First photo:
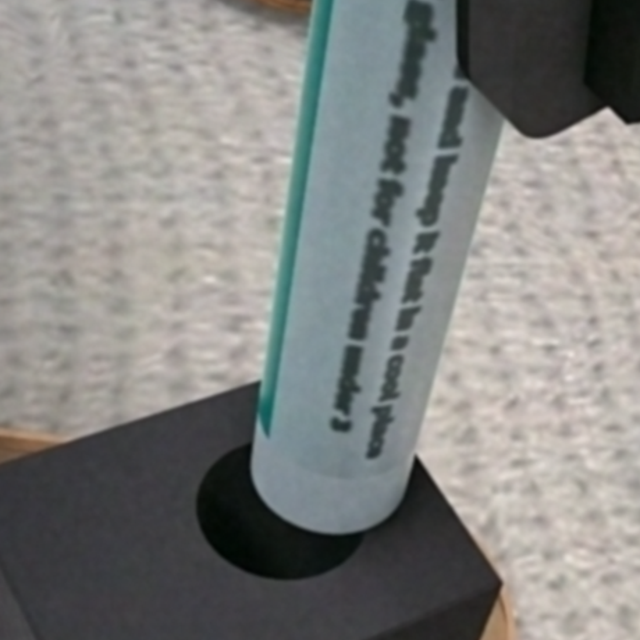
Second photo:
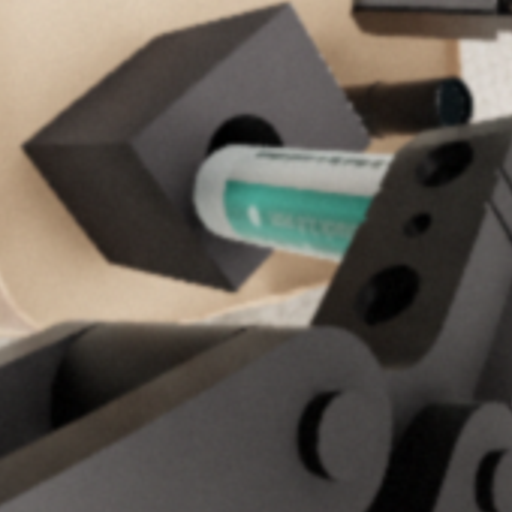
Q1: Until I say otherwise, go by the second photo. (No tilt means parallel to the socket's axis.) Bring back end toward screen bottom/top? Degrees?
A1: Toward screen top, 3°
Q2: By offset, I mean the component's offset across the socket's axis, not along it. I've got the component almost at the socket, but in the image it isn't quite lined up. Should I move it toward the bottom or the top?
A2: top
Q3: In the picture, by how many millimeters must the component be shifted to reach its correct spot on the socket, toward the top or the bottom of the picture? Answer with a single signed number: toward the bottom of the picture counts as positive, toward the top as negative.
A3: -5.1 mm
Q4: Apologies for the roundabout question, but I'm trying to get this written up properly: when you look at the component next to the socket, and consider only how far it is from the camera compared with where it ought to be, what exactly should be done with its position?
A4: Move it farther from the camera
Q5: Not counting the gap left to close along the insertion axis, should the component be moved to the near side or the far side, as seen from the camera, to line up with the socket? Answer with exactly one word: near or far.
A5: far
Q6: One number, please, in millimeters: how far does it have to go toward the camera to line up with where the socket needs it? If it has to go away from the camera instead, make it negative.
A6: -3.7 mm
